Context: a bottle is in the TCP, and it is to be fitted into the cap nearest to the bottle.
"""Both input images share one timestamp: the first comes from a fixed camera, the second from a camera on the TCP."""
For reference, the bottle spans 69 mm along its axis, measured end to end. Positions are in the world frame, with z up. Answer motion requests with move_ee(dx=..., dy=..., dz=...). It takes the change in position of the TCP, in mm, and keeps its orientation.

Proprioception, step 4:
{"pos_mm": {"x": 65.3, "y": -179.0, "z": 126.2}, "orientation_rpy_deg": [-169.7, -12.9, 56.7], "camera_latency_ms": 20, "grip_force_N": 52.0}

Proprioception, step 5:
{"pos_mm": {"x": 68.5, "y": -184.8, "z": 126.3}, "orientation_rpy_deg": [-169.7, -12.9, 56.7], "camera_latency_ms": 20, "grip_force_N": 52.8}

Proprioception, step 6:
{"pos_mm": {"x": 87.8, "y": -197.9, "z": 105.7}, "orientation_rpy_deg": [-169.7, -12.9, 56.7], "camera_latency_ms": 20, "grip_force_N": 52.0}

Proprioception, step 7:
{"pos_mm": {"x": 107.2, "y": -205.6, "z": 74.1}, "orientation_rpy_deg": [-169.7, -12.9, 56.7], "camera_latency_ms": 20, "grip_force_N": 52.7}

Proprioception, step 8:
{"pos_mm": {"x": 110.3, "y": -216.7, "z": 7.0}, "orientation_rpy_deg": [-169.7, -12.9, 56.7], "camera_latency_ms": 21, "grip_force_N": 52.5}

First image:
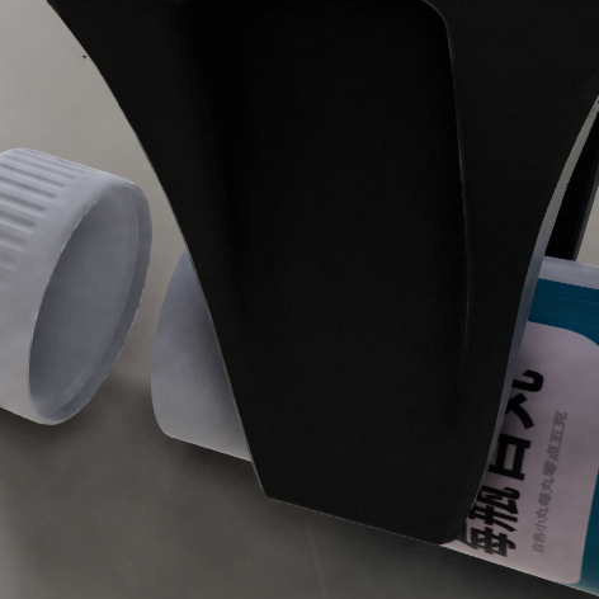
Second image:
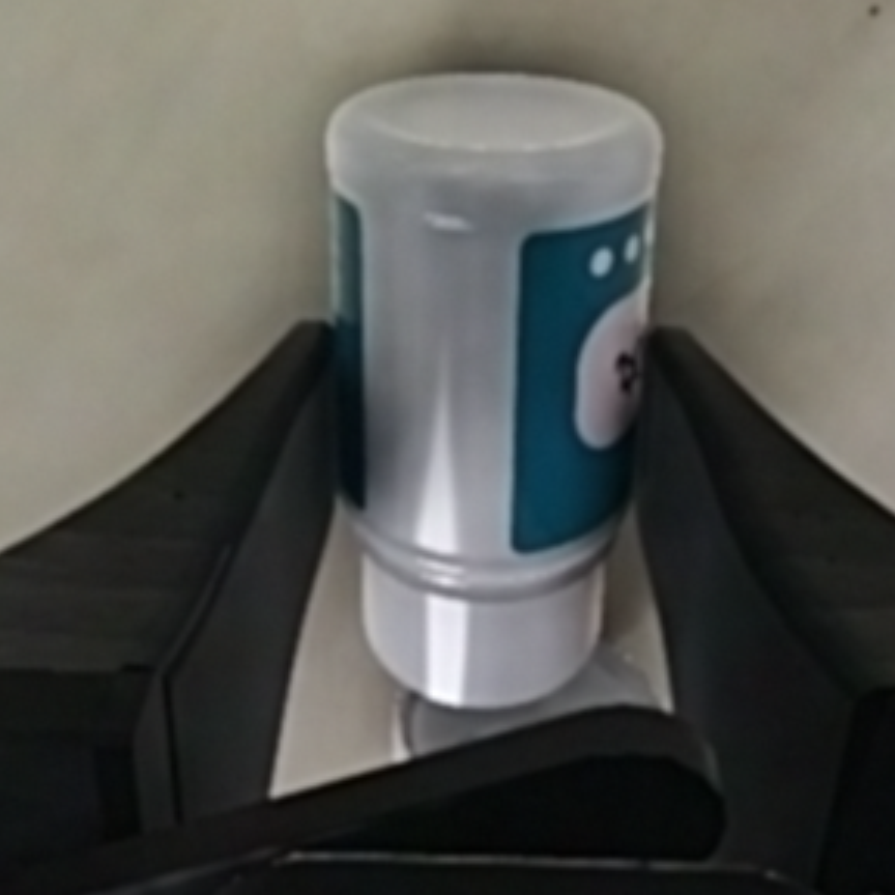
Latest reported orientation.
[-169.7, -12.9, 56.7]
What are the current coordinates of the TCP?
{"x": 110.3, "y": -216.7, "z": 7.0}
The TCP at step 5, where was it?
{"x": 68.5, "y": -184.8, "z": 126.3}
